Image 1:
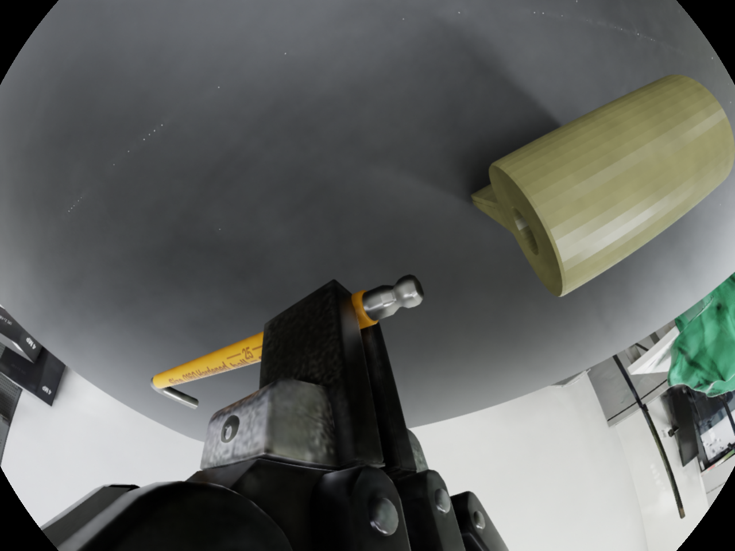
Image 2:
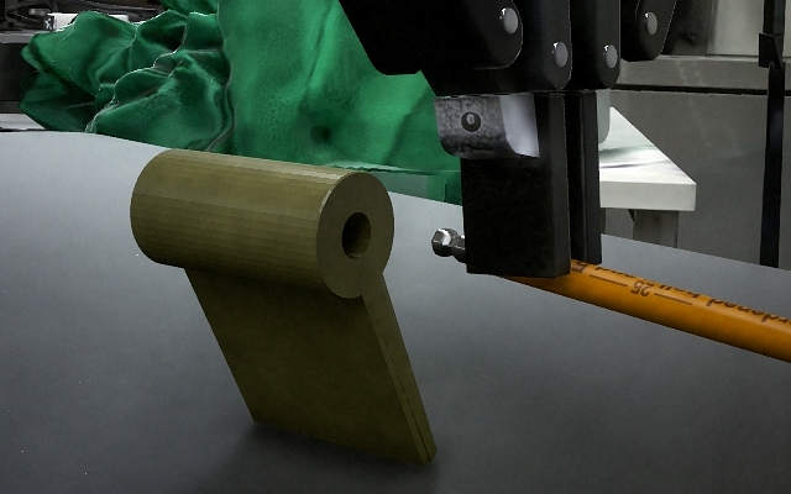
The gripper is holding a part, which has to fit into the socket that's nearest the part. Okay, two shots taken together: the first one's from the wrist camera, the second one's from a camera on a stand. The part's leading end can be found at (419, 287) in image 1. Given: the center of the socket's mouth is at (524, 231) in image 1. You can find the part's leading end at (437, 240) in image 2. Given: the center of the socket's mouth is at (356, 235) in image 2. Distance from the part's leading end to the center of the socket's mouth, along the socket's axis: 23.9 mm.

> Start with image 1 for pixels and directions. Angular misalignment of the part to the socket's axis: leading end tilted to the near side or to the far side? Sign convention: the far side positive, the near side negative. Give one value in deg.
-4
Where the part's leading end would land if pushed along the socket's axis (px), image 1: (527, 229)
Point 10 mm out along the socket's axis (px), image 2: (392, 241)
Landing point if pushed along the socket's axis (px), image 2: (350, 226)
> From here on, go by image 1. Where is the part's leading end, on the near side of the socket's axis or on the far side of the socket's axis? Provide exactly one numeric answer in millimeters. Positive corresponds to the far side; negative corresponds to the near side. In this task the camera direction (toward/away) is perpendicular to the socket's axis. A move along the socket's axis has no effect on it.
-3
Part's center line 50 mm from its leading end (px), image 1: (256, 349)
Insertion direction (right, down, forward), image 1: [0.82, -0.45, -0.34]
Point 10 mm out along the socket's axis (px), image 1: (482, 254)
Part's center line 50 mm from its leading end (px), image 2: (645, 299)
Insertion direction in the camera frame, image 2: [-0.80, -0.13, 0.58]
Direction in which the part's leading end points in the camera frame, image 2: [-0.79, -0.23, 0.57]
